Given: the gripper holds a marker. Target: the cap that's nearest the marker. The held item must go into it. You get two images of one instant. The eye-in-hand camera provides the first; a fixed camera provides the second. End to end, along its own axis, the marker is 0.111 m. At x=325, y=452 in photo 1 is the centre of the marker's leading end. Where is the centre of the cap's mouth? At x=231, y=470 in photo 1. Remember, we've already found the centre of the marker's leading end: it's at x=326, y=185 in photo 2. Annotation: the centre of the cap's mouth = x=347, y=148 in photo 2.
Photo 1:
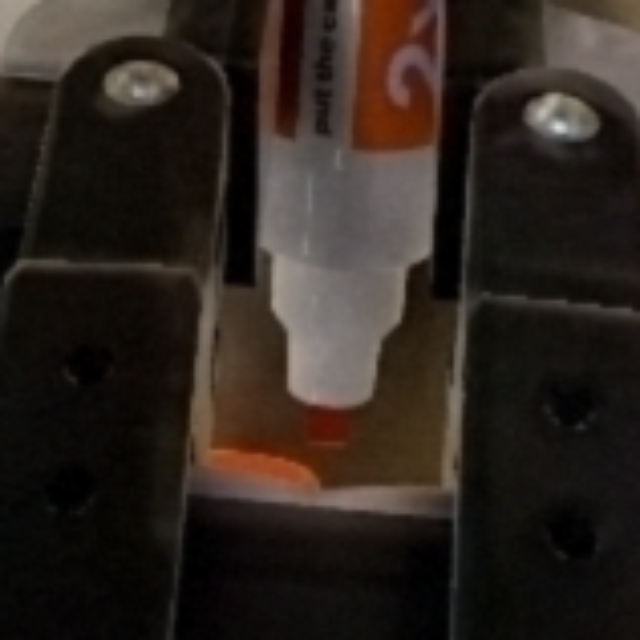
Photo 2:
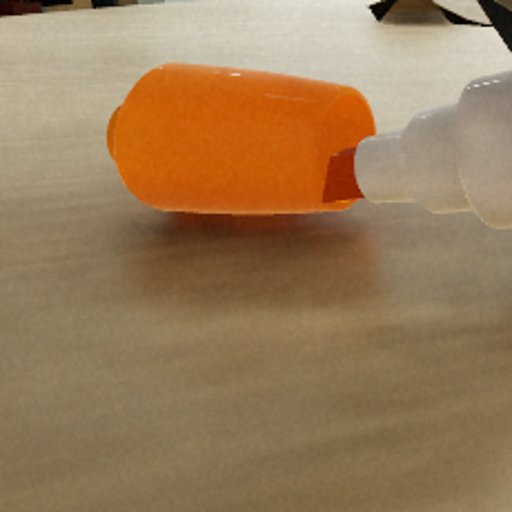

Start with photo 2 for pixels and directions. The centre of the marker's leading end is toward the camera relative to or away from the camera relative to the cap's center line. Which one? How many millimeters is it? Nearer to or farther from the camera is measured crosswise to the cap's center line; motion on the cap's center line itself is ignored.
toward, 7 mm

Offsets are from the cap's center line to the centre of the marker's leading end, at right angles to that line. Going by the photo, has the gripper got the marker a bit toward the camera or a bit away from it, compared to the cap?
A bit toward the camera, 7 mm.

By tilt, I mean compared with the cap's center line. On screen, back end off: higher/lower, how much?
Higher, 11°

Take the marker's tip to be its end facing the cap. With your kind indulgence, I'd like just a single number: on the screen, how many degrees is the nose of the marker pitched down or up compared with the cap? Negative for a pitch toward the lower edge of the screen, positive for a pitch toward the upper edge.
-11°

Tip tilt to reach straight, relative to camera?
4° toward the camera.

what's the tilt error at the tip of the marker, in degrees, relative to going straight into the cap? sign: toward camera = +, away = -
-4°
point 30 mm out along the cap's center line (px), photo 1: x=260, y=113
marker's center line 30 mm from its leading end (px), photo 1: x=351, y=112
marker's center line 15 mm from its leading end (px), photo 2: x=452, y=167
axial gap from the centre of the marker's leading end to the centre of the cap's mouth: 2 mm
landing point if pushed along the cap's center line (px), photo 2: x=311, y=184
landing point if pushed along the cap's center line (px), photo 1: x=323, y=473
